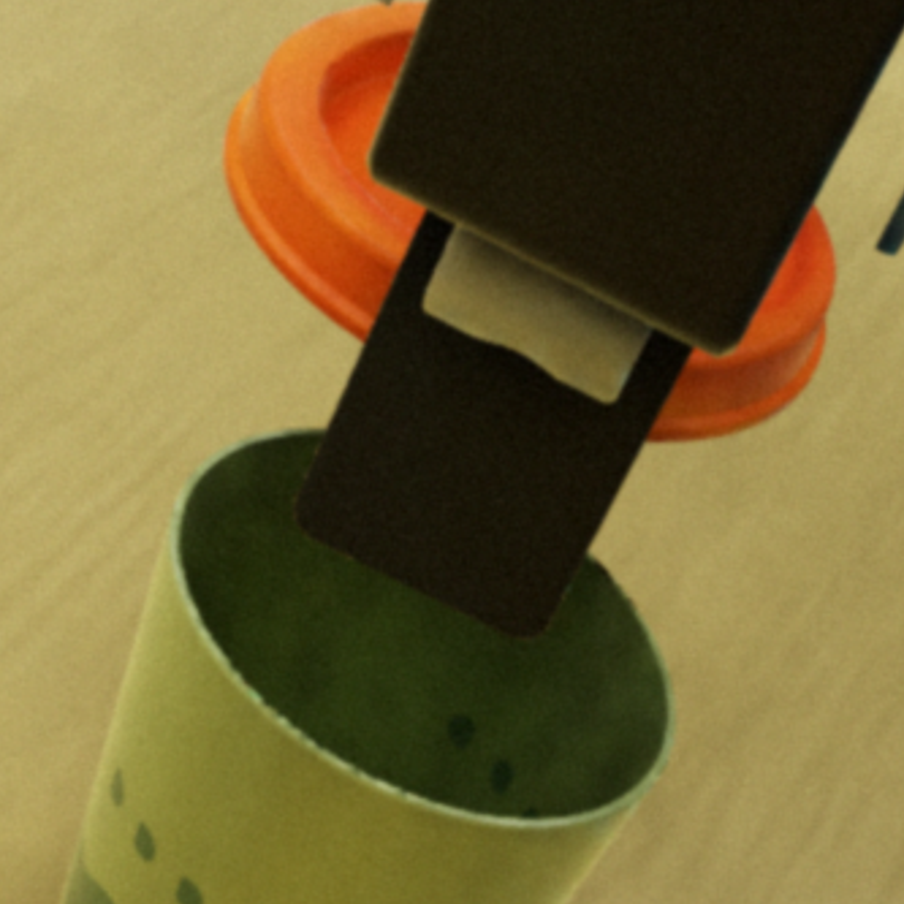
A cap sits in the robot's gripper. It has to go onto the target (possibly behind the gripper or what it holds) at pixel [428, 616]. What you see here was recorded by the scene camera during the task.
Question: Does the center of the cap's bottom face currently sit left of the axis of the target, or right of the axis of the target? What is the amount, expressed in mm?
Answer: left, 8 mm

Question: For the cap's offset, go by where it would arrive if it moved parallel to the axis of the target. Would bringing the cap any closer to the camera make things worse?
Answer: No

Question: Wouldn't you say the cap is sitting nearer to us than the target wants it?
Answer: No

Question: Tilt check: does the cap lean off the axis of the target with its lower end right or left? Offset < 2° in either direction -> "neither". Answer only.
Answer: right

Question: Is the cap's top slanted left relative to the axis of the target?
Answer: yes
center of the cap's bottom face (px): (522, 245)
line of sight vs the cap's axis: 59°
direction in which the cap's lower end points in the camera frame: [-0.33, 0.77, 0.54]
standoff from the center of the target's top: 25 mm
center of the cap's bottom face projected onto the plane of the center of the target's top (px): (406, 464)
